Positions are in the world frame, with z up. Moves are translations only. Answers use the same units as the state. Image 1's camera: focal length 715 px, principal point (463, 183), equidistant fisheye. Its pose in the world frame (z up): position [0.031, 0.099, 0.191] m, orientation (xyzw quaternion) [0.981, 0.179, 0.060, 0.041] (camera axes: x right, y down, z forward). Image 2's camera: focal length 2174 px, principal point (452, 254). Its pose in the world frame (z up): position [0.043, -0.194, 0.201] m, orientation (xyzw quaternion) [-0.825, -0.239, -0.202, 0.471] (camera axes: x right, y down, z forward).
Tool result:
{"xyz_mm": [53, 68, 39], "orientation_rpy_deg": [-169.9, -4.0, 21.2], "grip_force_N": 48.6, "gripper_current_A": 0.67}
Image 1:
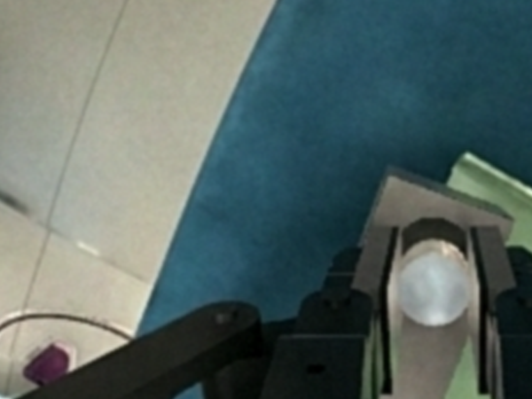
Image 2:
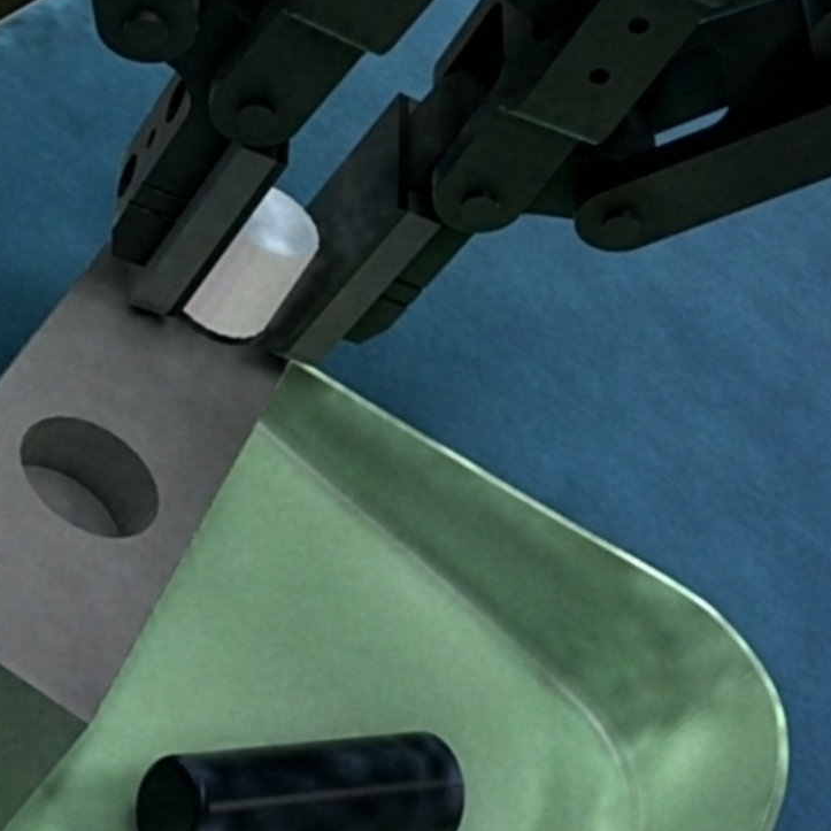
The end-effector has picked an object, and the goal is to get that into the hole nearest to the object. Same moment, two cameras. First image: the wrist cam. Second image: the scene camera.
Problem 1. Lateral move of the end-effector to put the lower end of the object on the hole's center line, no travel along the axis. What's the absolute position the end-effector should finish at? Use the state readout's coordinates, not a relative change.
[52, 71, 39]

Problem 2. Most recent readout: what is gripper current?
0.67 A

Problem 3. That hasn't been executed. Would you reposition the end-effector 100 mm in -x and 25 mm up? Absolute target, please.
[-47, 68, 64]
